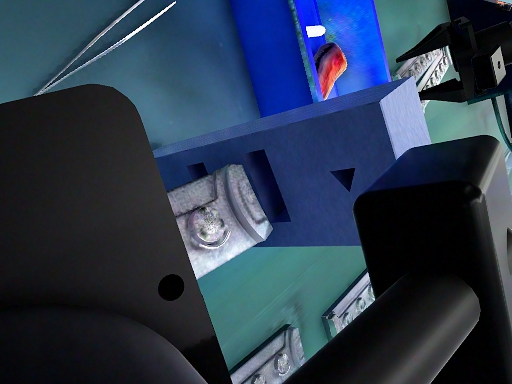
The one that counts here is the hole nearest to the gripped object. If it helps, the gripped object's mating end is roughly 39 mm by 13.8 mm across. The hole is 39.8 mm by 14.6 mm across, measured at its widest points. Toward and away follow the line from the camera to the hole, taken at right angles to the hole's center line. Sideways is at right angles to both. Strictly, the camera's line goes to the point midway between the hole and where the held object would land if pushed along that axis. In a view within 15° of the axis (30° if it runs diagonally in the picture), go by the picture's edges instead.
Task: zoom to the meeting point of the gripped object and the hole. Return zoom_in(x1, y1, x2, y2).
zoom_in(140, 90, 330, 280)
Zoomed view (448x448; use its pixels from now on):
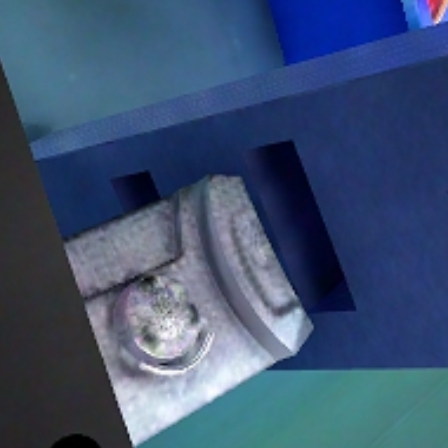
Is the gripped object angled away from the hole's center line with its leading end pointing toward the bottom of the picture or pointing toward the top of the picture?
down
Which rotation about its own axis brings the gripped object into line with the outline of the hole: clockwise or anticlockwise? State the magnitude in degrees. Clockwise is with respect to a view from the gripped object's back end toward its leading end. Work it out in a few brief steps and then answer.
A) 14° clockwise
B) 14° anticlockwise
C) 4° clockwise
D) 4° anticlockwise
Across its leading end, its midline runs from (217, 175) to (300, 346)
Matched to the hole, that would run from (230, 170) to (285, 348)
So it's rolled about 14° anticlockwise
=> A
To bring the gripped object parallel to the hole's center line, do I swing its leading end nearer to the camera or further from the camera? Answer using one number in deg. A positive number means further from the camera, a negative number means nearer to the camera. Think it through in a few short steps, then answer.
If it were straight, the gripped object would be seen about 47° from end-on
It's seen about 52° from end-on
Its back end leans 52 - 47 = 5° further from the camera, so its leading end points nearer to the camera
=> 5
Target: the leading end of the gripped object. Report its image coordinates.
(258, 260)
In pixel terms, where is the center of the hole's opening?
(299, 230)
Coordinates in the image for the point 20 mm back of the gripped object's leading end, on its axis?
(184, 297)
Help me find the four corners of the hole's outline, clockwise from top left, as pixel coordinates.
(241, 150), (292, 139), (357, 310), (305, 313)
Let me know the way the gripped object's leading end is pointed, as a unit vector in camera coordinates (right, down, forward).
[0.70, -0.34, 0.63]
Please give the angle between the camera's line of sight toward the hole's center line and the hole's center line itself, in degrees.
44
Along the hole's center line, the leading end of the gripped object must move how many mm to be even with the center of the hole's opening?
14.7 mm
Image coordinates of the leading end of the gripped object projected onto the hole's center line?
(259, 261)
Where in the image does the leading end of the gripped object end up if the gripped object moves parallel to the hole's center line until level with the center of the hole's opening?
(298, 230)
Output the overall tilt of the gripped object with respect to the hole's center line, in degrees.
10
